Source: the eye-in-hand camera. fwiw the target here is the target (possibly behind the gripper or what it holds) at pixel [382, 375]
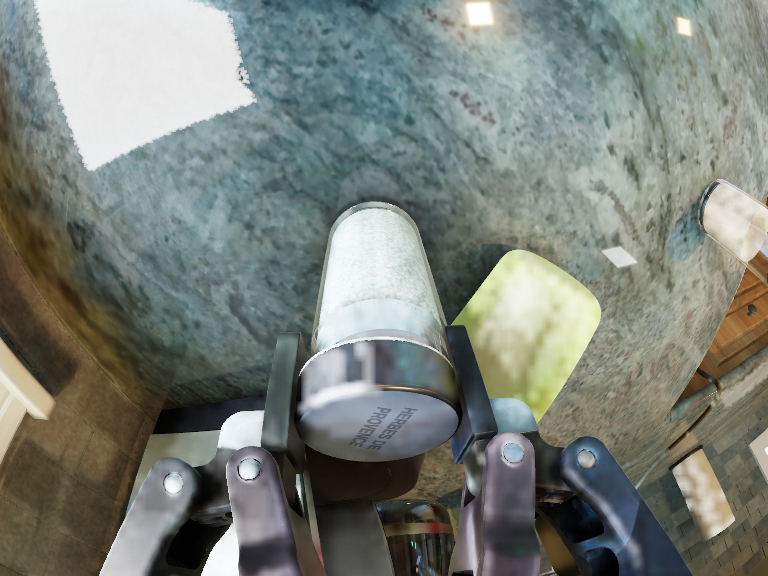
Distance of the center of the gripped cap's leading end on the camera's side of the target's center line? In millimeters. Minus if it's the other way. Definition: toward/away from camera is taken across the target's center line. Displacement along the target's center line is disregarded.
-0.2

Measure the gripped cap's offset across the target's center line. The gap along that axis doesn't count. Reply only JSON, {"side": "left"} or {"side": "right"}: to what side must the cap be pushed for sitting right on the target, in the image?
{"side": "right"}

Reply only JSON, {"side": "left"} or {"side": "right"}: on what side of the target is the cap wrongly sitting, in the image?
{"side": "left"}

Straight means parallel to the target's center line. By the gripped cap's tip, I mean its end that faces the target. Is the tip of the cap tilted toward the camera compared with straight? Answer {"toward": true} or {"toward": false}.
{"toward": true}

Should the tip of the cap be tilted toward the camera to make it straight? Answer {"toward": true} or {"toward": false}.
{"toward": false}

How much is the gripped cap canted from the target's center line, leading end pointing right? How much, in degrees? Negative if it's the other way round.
0

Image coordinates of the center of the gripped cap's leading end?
(376, 388)

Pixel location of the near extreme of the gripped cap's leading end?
(372, 335)

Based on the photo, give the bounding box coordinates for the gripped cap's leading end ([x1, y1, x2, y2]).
[298, 335, 454, 423]

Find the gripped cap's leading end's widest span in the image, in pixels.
156

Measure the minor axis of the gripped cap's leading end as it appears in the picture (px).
88

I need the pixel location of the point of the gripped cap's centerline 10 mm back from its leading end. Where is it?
(378, 418)

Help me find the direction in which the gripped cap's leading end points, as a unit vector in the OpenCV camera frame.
[-0.05, -0.63, 0.77]

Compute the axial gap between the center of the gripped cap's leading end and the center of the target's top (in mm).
4.3

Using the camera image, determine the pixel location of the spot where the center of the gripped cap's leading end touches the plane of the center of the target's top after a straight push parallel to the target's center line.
(375, 376)
